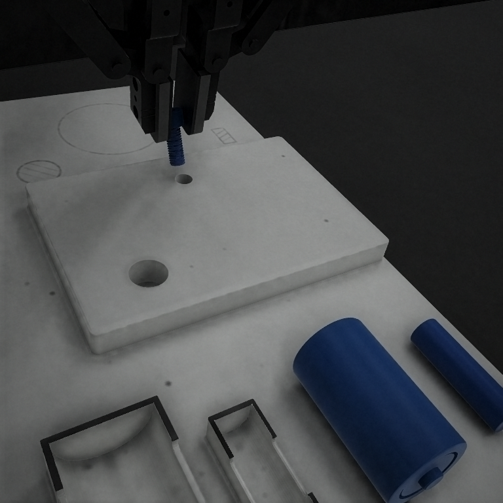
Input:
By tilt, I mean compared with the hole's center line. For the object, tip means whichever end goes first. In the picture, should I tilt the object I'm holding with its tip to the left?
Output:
Yes
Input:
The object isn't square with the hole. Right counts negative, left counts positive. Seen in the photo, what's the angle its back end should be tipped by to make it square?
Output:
-10°
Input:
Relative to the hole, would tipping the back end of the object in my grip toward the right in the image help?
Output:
Yes
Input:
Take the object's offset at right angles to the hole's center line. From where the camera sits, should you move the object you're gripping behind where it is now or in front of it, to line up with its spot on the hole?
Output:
In front
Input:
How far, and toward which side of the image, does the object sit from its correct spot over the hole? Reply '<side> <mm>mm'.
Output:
left 3.6mm
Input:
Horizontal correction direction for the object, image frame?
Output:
right
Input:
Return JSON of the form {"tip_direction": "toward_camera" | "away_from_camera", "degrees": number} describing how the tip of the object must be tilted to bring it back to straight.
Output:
{"tip_direction": "away_from_camera", "degrees": 16}
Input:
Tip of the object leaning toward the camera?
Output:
Yes
